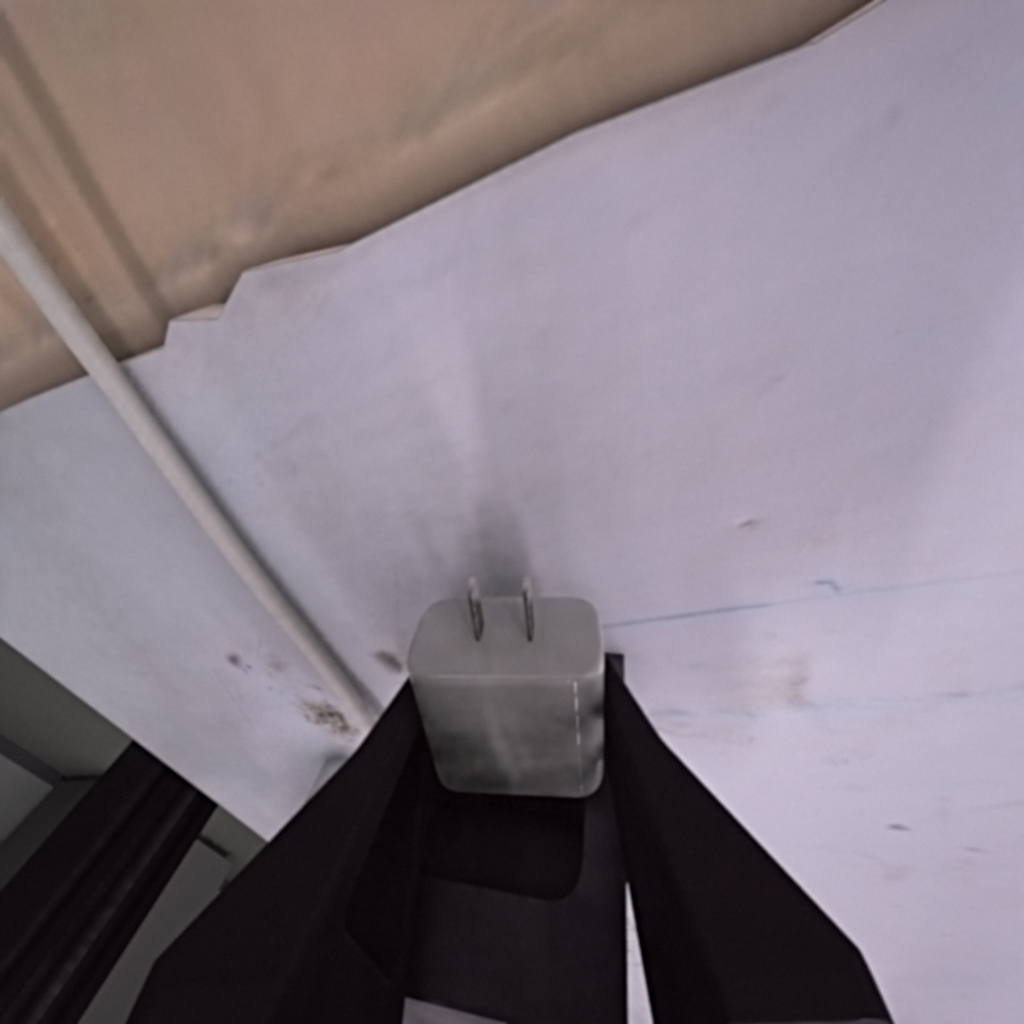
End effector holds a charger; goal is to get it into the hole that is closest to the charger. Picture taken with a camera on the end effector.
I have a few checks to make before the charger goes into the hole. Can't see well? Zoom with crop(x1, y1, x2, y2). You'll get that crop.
crop(320, 530, 810, 1020)
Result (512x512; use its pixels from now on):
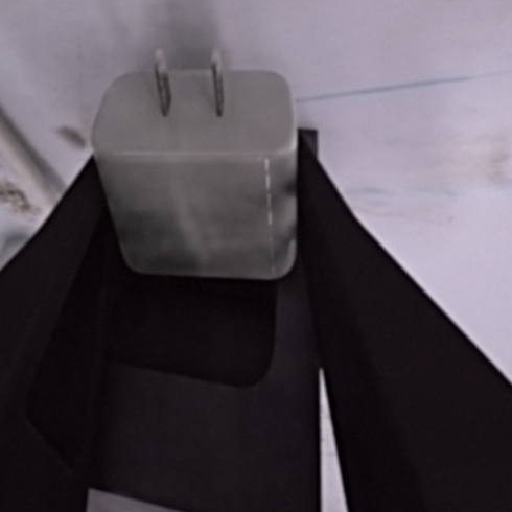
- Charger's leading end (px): (210, 231)
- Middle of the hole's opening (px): (178, 301)
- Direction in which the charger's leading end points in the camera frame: [0.09, 0.86, 0.50]
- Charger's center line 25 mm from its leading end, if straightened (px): (203, 178)
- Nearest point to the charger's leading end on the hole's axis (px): (177, 295)
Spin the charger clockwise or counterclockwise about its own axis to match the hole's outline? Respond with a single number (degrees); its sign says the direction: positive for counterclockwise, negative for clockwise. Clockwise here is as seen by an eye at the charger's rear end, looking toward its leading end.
-6
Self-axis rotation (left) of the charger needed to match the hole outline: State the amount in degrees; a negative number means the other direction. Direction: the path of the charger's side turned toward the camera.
6
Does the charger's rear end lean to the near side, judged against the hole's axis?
No
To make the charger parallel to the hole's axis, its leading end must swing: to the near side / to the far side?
Far side
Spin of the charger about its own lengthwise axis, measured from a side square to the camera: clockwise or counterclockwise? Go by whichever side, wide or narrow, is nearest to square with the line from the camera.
Clockwise
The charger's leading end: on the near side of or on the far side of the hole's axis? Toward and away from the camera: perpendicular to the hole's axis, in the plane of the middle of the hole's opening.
Far side
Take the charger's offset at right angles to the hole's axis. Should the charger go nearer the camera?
Yes
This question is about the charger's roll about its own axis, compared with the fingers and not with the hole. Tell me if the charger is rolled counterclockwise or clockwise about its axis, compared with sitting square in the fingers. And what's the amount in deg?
5° clockwise
